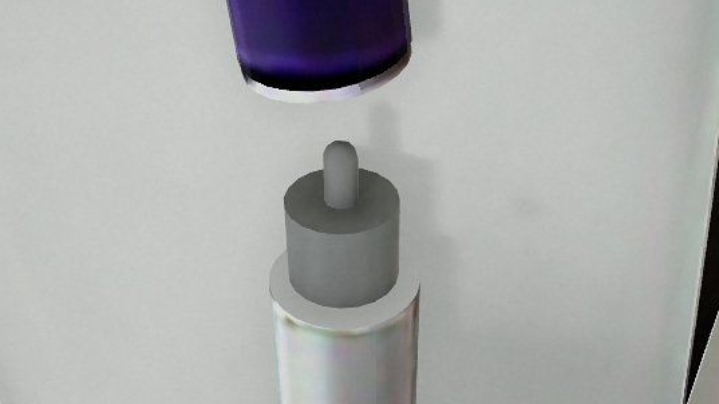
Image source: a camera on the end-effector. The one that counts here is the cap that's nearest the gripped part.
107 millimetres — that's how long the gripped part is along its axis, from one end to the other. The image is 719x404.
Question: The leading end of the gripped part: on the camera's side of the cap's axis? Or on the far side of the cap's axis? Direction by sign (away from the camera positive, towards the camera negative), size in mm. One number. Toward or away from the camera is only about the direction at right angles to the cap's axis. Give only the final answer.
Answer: -1.8

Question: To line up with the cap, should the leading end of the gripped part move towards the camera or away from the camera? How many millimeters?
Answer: away, 1.8 mm

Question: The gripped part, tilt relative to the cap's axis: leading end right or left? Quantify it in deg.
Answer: right, 6°

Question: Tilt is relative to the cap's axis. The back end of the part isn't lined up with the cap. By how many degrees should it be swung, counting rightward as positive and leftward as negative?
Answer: +6°

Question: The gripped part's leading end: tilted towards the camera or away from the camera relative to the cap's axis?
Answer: away

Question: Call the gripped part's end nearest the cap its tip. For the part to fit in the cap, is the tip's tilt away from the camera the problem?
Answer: Yes
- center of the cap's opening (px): (325, 57)
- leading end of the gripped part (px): (339, 142)
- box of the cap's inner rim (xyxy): [255, 23, 397, 95]
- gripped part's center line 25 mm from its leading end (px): (346, 374)
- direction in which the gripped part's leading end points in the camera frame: [-0.04, -0.84, -0.54]
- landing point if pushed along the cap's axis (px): (329, 68)
